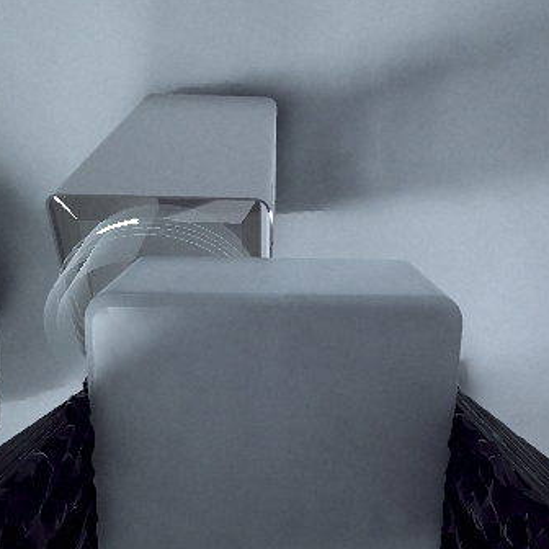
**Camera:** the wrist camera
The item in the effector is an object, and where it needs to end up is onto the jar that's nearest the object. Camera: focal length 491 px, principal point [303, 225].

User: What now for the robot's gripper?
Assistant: Swing the object's back end 3.2° right and 18.7° farther from the camera, pivoting on its leading end. Move the object 30 mm left and 11 mm farther from the camera. Then guide it straight on.
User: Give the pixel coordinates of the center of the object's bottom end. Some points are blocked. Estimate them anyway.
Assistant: [275, 393]
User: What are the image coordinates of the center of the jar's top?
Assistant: [151, 336]
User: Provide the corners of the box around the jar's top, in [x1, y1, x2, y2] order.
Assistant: [44, 249, 253, 407]
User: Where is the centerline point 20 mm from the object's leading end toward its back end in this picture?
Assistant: [274, 453]
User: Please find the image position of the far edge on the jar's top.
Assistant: [143, 406]
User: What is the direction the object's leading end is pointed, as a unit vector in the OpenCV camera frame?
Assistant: [-0.05, -0.18, 0.98]
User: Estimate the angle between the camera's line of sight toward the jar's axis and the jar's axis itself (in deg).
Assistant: 44.1°
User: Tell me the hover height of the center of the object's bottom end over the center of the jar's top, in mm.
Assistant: 22 mm
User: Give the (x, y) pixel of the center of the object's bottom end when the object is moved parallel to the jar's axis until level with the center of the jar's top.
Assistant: [277, 323]
